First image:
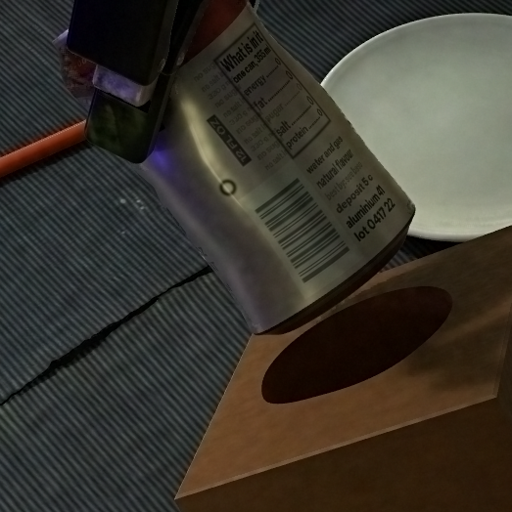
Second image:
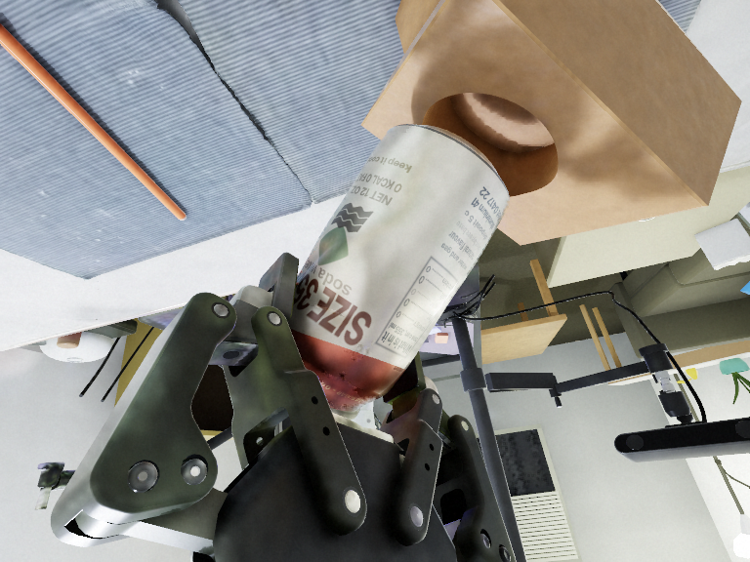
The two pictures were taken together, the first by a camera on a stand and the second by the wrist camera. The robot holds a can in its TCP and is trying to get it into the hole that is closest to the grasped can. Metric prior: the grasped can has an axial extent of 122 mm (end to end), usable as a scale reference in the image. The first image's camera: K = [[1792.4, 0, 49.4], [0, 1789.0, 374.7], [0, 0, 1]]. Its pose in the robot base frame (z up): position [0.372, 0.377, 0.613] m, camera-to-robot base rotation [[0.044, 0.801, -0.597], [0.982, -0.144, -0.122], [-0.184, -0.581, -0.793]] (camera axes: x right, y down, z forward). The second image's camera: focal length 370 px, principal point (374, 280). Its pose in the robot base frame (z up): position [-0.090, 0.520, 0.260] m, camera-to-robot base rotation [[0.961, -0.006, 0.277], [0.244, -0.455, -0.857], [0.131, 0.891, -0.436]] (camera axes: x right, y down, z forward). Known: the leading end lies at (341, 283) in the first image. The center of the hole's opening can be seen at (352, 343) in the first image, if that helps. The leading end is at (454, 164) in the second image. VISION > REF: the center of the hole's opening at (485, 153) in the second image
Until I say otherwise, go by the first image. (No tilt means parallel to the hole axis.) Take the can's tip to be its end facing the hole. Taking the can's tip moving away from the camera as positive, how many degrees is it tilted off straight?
-6°

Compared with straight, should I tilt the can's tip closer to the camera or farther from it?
Farther from the camera.

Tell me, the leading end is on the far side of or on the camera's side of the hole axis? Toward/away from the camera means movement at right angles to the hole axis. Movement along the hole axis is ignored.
far side

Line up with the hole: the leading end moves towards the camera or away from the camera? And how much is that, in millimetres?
11 mm towards

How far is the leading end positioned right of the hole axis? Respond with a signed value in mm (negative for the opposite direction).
6

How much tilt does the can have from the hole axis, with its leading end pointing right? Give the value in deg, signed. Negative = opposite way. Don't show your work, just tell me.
11

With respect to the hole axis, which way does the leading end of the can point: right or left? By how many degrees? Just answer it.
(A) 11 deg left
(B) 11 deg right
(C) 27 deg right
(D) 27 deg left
B
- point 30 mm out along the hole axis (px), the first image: (313, 267)
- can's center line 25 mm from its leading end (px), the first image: (295, 225)
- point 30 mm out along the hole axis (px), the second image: (460, 202)
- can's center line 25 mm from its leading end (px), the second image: (425, 208)
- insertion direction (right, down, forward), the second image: [0.46, -0.86, 0.22]
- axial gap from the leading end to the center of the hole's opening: 17 mm
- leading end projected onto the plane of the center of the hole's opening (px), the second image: (469, 136)
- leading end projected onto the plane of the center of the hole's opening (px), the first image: (362, 326)
